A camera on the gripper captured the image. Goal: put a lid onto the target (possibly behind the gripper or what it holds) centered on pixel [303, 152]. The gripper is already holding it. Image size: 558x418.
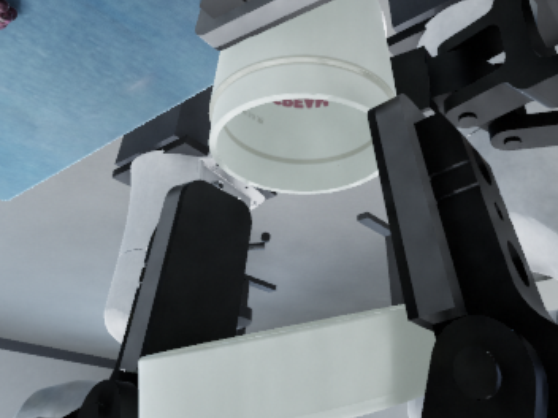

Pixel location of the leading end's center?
(300, 325)
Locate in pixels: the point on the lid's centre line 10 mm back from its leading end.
(310, 393)
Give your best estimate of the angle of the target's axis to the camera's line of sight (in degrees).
59°
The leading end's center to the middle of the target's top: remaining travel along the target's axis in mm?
39.8 mm
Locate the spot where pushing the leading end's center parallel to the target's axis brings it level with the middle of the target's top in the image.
(304, 133)
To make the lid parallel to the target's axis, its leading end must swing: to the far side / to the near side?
Far side
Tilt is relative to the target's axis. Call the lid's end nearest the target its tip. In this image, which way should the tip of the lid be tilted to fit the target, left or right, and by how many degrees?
Right, 10 degrees
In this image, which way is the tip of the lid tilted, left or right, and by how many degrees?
Left, 10 degrees
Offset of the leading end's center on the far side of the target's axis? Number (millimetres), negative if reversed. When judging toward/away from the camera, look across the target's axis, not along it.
-8.1
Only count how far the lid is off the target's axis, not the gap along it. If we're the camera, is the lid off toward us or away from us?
toward us
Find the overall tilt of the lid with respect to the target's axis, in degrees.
18°
